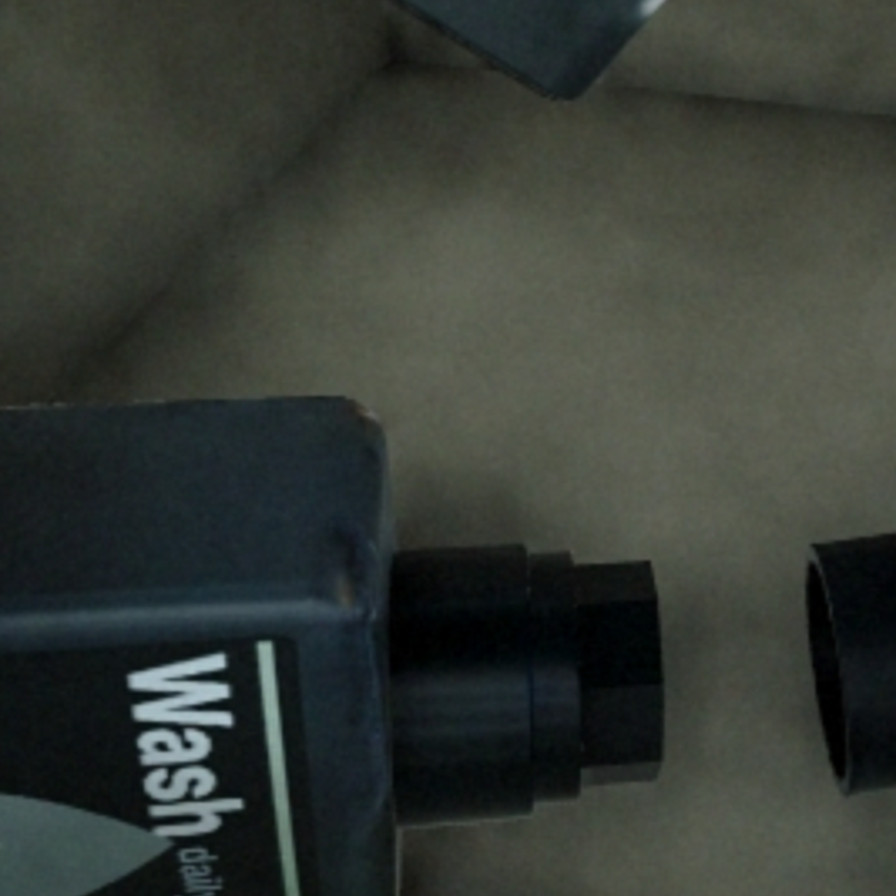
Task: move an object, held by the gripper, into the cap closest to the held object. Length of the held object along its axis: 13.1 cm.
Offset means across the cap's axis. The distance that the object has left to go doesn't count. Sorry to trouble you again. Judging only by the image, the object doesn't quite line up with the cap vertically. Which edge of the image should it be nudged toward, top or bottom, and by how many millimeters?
Bottom, 3 mm
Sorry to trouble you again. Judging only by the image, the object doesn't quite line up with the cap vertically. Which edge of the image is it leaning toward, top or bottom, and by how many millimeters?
Top, 3 mm
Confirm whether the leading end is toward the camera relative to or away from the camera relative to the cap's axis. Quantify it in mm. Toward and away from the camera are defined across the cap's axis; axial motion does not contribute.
Unclear from this view: probably between 9 mm toward and 6 mm away. I'd look again from closer, or from another side.
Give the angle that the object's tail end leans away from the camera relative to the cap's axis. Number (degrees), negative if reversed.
-3
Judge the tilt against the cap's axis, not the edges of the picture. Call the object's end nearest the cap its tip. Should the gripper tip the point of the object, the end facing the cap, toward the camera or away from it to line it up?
Toward the camera
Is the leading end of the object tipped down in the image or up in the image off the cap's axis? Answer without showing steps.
down
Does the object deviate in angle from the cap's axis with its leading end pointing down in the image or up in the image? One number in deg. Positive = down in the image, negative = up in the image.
4
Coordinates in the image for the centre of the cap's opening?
[826, 669]
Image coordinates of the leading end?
[653, 669]
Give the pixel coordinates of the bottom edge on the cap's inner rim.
[841, 781]
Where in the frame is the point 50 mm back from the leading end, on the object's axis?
[197, 703]
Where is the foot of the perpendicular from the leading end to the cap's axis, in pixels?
[655, 696]
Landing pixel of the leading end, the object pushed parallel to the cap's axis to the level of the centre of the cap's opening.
[828, 642]
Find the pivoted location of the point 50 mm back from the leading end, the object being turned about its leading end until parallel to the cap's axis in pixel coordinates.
[202, 739]
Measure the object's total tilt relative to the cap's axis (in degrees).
6°
